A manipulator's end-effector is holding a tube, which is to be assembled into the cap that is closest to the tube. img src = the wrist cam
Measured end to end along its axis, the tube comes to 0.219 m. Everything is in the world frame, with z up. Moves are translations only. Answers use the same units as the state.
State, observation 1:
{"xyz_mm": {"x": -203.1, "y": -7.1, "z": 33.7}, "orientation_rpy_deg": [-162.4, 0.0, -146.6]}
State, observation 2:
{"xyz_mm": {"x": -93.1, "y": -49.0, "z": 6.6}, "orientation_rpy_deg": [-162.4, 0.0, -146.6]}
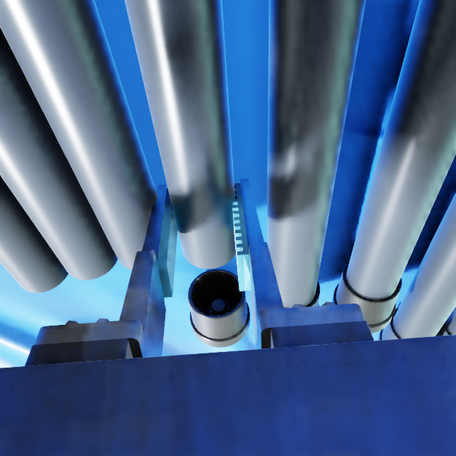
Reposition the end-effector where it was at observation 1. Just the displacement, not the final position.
{"x": -110.0, "y": 41.9, "z": 27.1}
